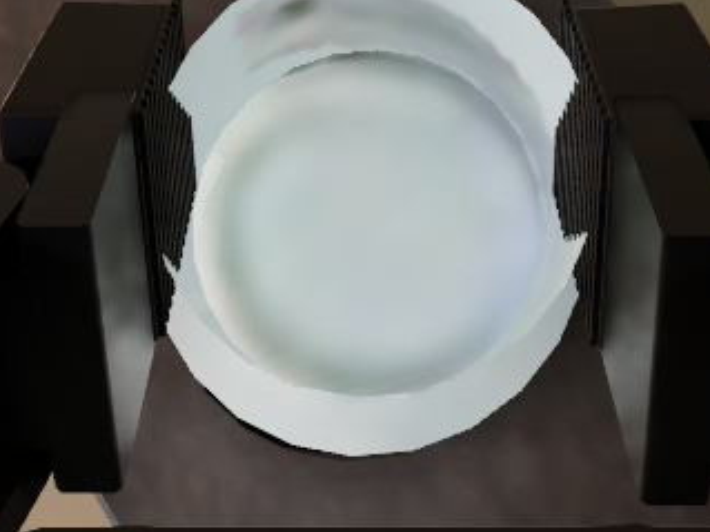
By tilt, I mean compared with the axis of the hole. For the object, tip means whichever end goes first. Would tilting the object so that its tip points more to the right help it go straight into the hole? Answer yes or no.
no
